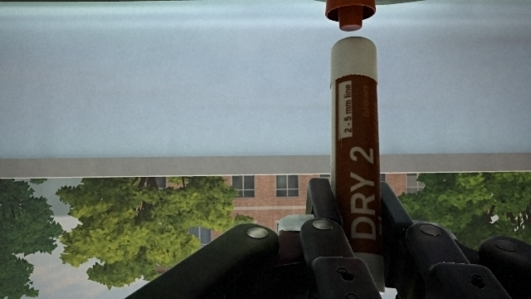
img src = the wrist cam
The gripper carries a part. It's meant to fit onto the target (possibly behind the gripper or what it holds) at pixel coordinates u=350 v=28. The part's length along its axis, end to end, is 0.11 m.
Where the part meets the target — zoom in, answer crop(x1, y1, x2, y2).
crop(270, 0, 410, 140)
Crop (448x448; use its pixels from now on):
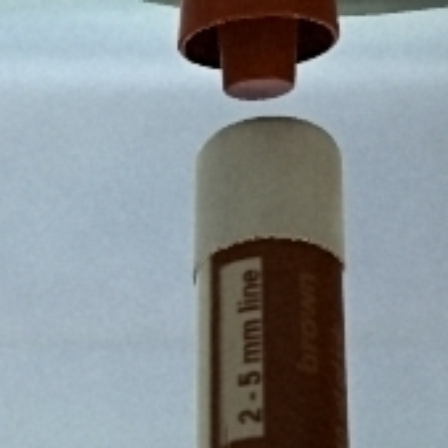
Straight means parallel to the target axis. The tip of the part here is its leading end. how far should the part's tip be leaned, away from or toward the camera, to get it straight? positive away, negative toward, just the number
-19°
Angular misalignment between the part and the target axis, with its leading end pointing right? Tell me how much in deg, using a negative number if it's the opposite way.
0
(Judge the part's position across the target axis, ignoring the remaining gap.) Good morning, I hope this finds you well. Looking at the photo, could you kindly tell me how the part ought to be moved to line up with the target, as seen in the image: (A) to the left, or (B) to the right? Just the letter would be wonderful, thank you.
A
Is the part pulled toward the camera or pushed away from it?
pushed
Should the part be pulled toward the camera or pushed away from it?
pulled
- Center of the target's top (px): (259, 90)
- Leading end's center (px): (266, 156)
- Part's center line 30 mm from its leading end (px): (271, 377)
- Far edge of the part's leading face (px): (267, 197)
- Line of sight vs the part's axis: 55 degrees
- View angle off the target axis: 72 degrees
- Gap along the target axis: 6.2 mm
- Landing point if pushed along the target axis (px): (265, 107)
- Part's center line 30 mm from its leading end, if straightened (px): (273, 401)
